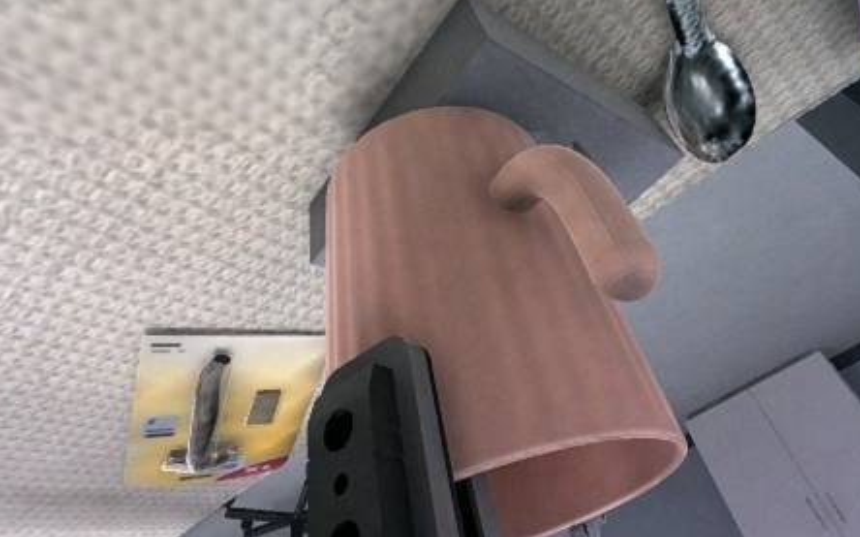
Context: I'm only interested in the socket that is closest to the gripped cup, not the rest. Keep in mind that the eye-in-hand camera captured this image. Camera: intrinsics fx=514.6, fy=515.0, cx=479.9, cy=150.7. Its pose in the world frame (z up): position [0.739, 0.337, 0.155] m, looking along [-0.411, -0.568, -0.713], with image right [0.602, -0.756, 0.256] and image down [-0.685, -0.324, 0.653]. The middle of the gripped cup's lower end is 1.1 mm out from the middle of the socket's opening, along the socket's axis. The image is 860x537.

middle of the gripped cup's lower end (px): [437, 188]
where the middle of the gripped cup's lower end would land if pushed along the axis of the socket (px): [437, 186]
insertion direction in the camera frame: [-0.26, -0.65, 0.71]
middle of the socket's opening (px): [505, 209]
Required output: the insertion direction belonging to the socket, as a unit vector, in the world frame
[0.00, 0.00, -1.00]
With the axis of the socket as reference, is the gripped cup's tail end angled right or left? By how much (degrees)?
left, 1°
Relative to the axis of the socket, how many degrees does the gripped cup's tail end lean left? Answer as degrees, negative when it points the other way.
1
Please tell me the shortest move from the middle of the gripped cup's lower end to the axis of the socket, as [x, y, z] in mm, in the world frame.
[0.3, -32.5, 0.0]
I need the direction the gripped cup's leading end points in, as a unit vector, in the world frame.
[0.03, -0.01, -1.00]
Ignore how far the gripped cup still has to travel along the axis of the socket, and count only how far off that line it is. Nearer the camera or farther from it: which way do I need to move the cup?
Farther from it.
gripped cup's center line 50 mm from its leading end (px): [469, 317]
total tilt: 2°
